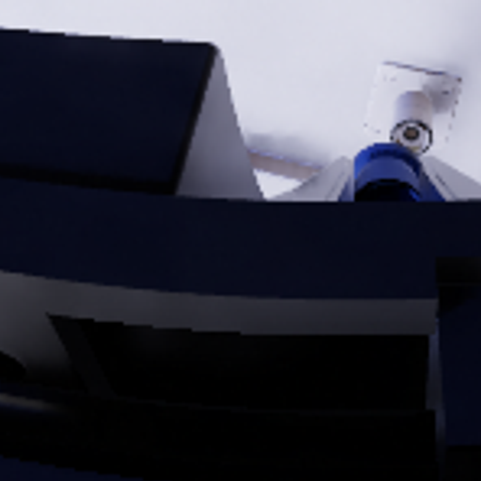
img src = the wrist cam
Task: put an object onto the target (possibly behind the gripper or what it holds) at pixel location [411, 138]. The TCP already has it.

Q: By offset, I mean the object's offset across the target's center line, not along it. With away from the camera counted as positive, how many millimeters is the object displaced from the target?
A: 1.9 mm

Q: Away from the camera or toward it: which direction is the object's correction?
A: Toward the camera.

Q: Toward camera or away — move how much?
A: 1.9 mm toward the camera.

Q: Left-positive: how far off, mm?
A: 4.4 mm
